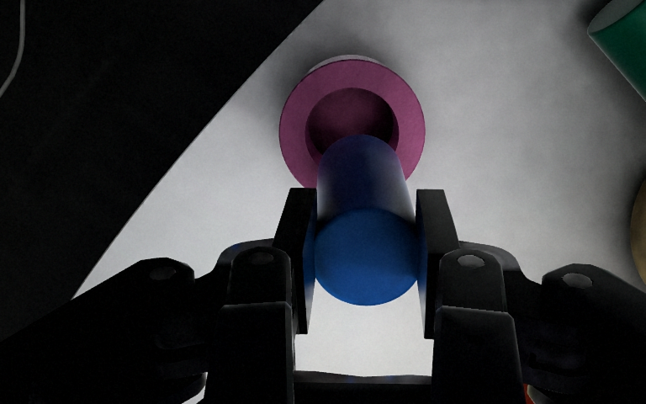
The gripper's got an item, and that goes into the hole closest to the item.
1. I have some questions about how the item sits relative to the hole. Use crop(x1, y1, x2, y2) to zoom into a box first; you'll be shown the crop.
crop(210, 0, 530, 320)
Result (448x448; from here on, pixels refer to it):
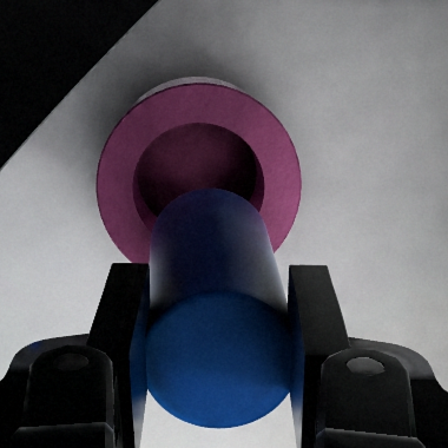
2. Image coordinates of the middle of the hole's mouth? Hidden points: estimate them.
x=198, y=188
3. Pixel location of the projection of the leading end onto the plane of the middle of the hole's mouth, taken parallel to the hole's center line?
x=208, y=236
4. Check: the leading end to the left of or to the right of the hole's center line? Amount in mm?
3 mm right
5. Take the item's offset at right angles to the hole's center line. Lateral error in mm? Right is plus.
3 mm
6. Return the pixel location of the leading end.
x=209, y=242
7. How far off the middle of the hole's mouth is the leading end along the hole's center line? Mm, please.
Unclear when looking along the axis: probably 4 to 27 mm. A side view would settle it.
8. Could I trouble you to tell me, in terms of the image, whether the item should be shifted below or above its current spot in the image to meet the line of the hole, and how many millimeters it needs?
Above, 12 mm
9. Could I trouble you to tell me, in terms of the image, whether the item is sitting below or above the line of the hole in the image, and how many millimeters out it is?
Below, 12 mm
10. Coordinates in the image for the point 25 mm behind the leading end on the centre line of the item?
x=211, y=283
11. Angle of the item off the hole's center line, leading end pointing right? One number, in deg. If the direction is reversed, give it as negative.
0.3
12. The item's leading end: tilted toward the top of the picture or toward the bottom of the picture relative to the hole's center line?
up
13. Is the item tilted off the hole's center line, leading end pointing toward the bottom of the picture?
no
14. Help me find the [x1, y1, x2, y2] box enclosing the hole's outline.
[132, 122, 264, 251]
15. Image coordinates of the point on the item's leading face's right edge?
x=268, y=243
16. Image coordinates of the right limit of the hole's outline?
x=264, y=188
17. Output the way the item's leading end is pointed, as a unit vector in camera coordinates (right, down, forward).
[0.03, -0.41, 0.91]
